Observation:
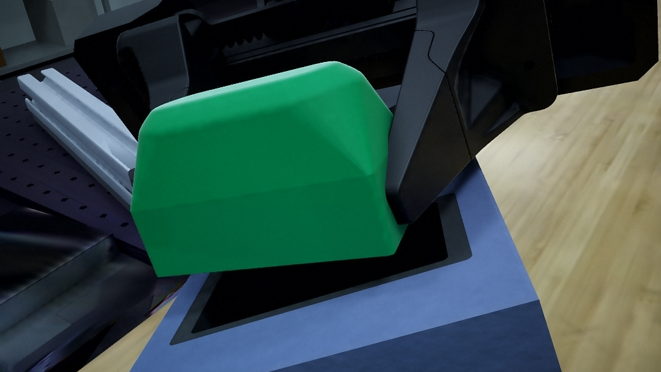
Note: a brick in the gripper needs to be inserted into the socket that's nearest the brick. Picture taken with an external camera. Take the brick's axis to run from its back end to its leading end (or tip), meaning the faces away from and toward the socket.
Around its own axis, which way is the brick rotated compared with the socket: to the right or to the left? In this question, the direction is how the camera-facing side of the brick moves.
Left

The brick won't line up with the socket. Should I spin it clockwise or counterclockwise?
Spin it 13.3° counterclockwise.

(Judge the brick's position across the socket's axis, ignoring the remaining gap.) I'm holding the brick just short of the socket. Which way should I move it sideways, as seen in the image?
Right.

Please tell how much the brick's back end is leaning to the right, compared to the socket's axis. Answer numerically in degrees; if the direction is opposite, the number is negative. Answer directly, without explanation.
6.1

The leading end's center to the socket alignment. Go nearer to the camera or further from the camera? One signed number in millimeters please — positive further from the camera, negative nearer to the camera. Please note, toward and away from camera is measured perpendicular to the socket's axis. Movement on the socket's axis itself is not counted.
-3.3

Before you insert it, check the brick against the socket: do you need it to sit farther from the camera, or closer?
Closer

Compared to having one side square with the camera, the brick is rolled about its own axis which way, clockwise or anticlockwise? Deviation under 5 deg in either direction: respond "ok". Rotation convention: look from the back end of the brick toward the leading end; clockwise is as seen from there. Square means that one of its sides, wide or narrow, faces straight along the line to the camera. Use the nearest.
Clockwise
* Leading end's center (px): [289, 237]
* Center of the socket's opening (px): [320, 264]
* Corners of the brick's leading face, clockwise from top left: [155, 278], [216, 223], [421, 196], [394, 255]
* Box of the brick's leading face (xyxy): [155, 196, 421, 278]
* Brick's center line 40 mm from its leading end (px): [240, 86]
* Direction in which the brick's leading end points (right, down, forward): [0.27, 0.92, 0.30]
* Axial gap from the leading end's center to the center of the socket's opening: 9.1 mm
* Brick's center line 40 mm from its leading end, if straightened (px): [223, 92]
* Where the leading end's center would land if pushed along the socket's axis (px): [302, 266]
